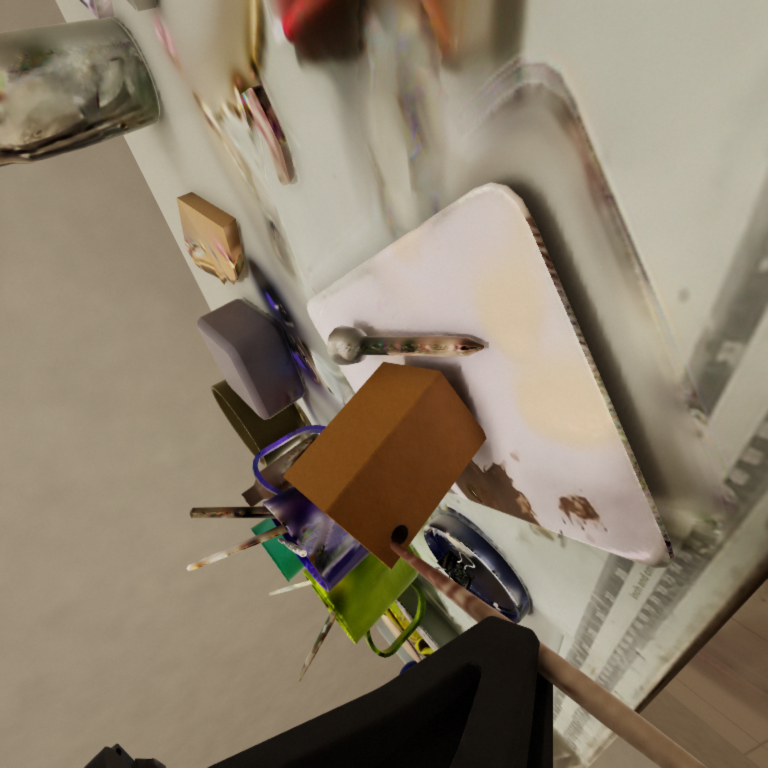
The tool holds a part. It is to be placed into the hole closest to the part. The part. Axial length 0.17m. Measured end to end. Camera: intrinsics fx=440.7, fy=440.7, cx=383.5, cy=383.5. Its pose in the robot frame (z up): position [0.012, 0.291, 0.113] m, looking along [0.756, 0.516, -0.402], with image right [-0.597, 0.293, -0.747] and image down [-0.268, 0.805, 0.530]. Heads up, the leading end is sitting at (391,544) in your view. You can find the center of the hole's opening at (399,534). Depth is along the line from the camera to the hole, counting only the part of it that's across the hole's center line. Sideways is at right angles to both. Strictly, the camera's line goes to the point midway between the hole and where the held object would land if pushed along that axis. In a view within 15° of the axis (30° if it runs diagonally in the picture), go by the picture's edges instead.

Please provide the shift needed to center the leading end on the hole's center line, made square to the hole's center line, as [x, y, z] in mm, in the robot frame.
[-0.1, 0.7, -5.3]
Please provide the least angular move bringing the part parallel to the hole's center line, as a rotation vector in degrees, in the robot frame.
[1, -3, -11]
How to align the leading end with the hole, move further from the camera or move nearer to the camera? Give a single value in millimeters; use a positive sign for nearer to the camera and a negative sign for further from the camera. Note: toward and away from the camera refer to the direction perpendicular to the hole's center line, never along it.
-2.4
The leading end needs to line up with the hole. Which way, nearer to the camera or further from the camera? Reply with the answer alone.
further
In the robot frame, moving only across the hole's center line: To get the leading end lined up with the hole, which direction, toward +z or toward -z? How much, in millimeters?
5.3 mm -z
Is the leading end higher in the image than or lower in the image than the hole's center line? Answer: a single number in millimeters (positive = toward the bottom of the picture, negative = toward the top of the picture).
+4.8
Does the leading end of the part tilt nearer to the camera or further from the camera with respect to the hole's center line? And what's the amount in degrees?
12 degrees further
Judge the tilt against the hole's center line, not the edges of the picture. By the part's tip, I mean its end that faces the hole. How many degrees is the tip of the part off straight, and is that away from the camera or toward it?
12°, away from the camera
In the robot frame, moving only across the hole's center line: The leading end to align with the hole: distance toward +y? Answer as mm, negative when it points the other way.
+0.7
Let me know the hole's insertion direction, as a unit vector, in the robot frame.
[0.99, 0.17, 0.00]
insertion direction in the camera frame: [-0.54, -0.13, 0.83]
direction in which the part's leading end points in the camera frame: [-0.41, 0.00, 0.91]
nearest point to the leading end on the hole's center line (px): (402,536)
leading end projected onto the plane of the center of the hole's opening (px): (389,542)
